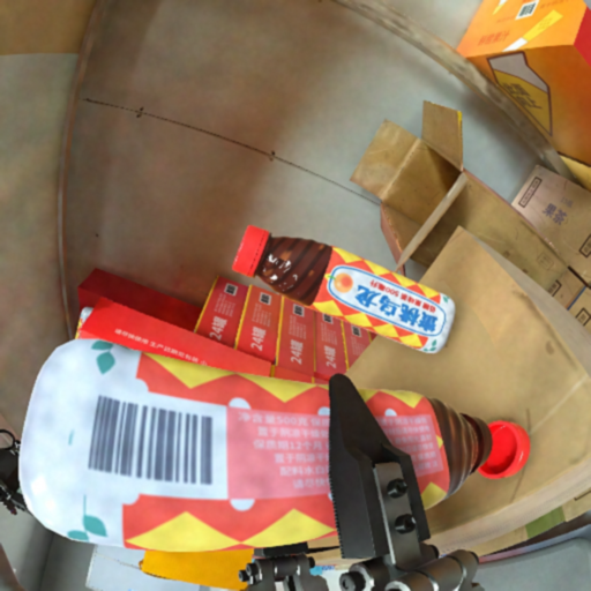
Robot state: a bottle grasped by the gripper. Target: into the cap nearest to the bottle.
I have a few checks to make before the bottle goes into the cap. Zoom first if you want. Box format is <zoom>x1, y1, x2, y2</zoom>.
<zoom>250, 251, 590, 591</zoom>
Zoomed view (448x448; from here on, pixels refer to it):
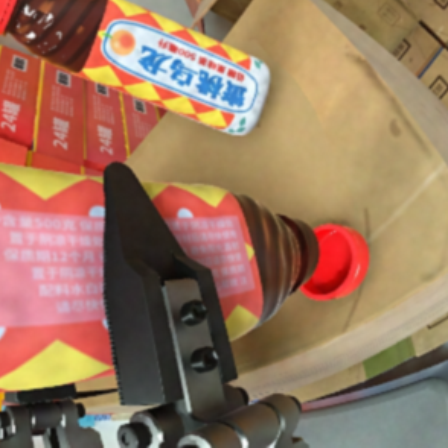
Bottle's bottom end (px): [287, 253]
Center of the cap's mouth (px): [323, 262]
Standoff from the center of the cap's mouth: 31.8 mm
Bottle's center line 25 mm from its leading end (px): [256, 260]
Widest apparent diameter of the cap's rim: 68 px
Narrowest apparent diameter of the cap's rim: 52 px
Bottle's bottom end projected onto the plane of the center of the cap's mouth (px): [323, 256]
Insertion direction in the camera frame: [0.91, 0.34, 0.22]
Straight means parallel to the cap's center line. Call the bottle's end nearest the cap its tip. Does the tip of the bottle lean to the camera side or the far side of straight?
It leans to the far side, by 7°.
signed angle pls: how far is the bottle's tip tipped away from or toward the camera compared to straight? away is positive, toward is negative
+7°
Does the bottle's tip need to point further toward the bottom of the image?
Yes
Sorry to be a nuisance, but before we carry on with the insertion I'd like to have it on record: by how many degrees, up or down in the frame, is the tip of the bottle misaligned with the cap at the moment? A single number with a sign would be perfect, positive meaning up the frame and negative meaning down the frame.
+10°
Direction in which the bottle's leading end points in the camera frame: [0.89, 0.22, 0.39]
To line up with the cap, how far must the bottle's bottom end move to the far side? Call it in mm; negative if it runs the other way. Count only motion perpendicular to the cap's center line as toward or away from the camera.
-0.5
